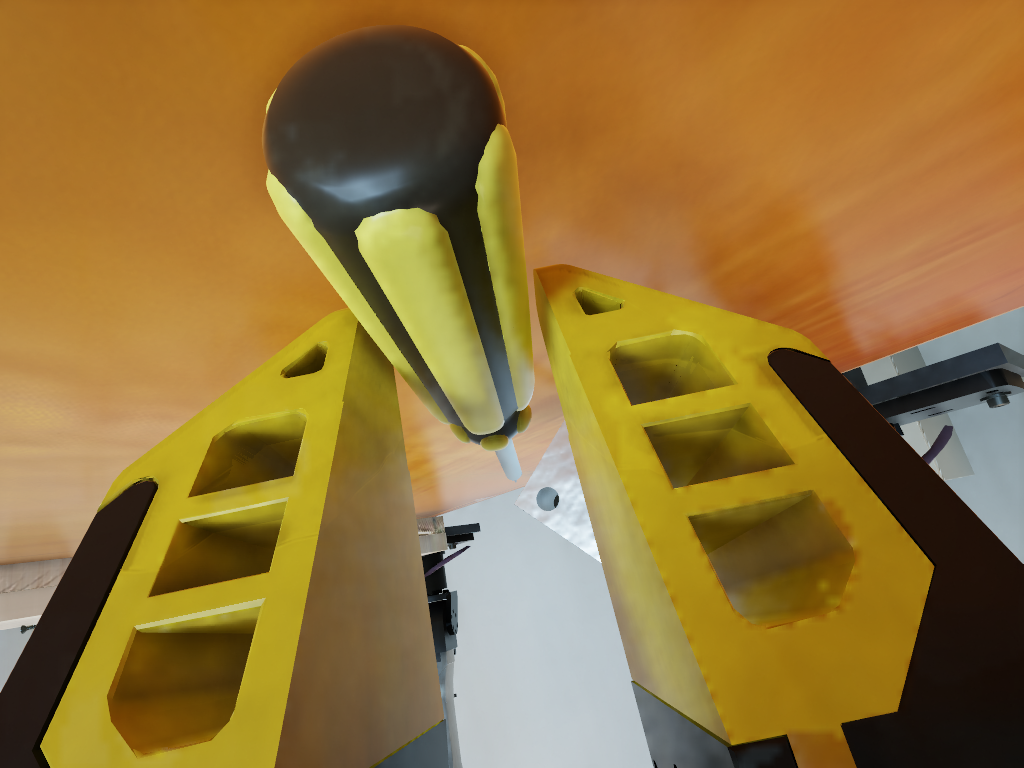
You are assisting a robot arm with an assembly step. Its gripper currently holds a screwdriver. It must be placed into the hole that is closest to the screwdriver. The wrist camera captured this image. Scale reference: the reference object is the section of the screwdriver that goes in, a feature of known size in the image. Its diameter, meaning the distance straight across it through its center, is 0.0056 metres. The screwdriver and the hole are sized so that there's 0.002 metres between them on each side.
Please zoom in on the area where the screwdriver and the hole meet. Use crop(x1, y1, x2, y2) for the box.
crop(460, 450, 570, 560)
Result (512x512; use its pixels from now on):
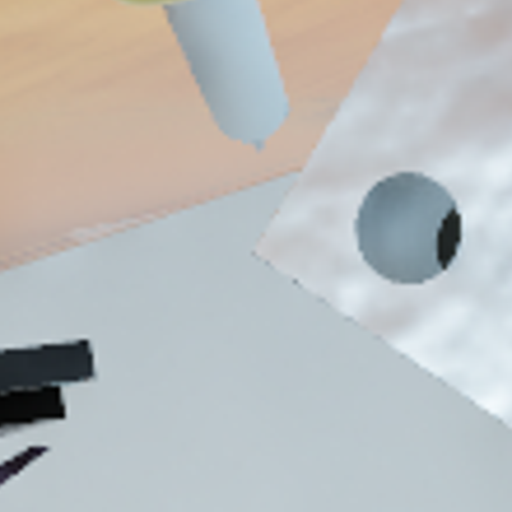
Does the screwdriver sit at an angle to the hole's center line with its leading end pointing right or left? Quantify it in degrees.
Left, 13°
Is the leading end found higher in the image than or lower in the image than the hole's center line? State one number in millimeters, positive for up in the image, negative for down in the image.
5.4
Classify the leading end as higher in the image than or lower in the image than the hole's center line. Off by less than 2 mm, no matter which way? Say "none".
Higher
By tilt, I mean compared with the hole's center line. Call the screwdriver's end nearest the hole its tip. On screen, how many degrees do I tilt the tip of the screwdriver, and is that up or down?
5°, up
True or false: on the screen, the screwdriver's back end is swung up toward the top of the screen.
True
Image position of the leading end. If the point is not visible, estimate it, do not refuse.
(260,136)
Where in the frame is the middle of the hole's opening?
(408,228)
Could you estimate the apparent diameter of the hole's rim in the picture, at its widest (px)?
113 px
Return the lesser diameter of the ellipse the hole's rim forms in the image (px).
107 px
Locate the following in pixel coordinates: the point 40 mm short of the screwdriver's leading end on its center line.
(217,20)
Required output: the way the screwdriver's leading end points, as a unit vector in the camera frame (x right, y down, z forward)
[0.08, 0.34, 0.94]
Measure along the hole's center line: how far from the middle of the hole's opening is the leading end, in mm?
Can't tell exactly from nearly end-on: probably 21 to 45 mm. A look from the side would settle it.
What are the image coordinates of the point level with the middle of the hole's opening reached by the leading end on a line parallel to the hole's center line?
(357,166)
